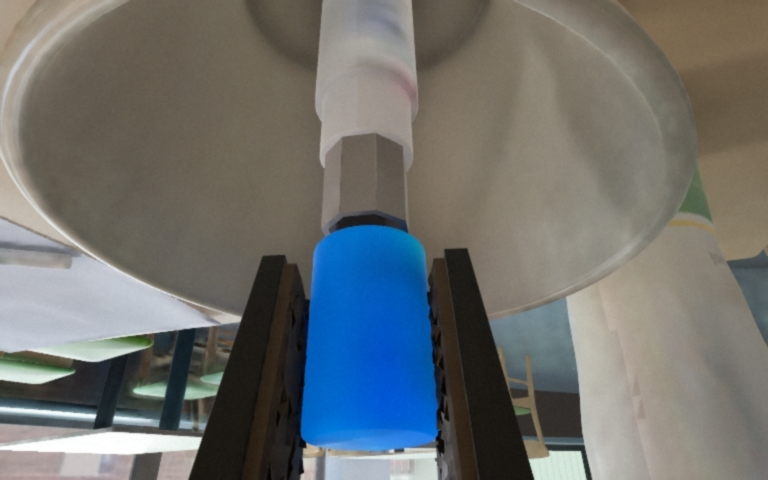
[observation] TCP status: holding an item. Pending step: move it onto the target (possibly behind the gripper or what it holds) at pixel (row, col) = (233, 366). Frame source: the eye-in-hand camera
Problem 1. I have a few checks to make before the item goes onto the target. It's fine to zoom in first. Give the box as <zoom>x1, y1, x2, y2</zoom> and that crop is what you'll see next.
<zoom>200, 130, 550, 480</zoom>
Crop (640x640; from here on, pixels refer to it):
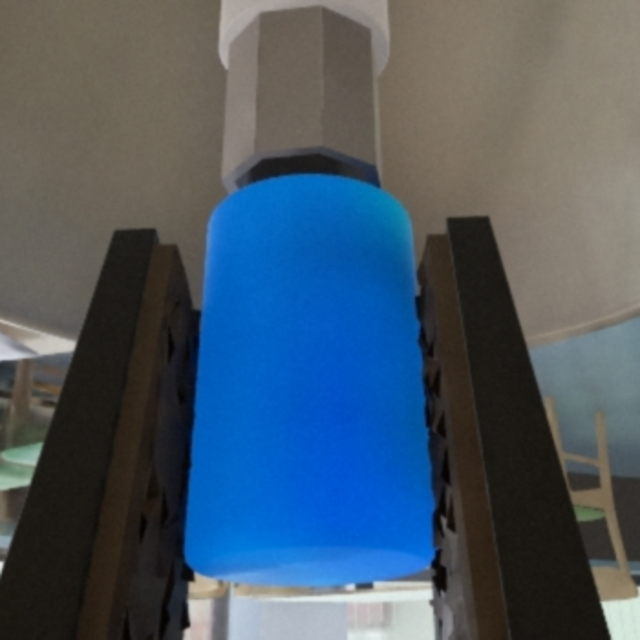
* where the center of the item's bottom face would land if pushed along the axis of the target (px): x=310, y=208
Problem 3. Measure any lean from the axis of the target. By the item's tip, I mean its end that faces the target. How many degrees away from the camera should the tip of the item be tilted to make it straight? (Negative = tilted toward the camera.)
-5.3°
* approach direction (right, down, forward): [-0.02, -0.88, 0.47]
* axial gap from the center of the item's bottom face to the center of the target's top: 3.0 mm
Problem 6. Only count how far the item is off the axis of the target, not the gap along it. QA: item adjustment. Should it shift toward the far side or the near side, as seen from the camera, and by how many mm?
Near side, 4.9 mm
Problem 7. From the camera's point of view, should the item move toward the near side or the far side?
Toward the near side.
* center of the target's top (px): x=304, y=188
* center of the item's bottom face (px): x=310, y=230
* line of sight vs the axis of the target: 61.2°
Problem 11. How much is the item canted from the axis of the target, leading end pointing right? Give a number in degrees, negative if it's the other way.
-0.2
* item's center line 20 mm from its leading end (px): x=310, y=393
